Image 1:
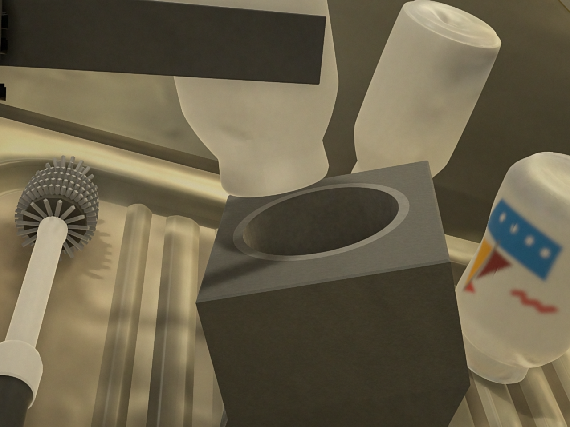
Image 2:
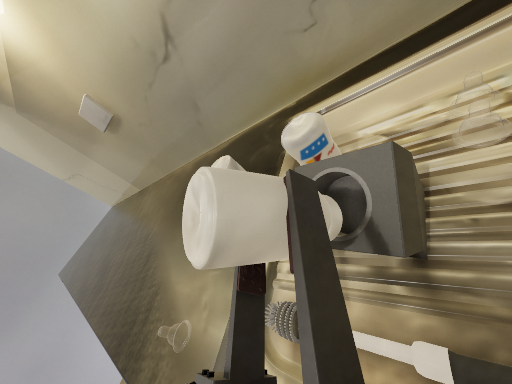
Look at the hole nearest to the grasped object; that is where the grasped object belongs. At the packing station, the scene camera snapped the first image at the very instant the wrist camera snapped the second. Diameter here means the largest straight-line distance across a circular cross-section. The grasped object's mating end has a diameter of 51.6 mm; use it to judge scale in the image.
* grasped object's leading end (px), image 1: [276, 180]
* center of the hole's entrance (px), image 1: [320, 219]
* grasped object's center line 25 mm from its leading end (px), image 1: [262, 108]
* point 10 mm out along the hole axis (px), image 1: [314, 192]
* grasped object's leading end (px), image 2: [322, 218]
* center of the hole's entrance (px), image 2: [332, 203]
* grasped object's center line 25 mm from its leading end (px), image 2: [299, 218]
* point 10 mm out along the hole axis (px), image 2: [325, 203]
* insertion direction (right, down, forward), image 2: [0.79, 0.07, 0.61]
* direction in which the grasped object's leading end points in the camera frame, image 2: [0.84, 0.08, 0.54]
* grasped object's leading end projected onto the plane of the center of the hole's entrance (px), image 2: [333, 218]
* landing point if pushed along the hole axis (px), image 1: [286, 225]
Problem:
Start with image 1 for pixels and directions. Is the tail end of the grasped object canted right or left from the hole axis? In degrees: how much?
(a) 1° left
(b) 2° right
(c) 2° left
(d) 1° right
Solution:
b
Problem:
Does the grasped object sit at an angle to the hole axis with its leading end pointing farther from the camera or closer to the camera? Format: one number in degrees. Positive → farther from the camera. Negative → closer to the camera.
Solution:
-5
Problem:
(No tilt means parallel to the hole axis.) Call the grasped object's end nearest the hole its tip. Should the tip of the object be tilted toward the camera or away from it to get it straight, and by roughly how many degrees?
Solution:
Away from the camera, 5°
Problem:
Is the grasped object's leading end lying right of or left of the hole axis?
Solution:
left
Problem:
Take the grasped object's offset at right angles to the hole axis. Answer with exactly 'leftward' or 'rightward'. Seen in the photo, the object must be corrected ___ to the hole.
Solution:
rightward
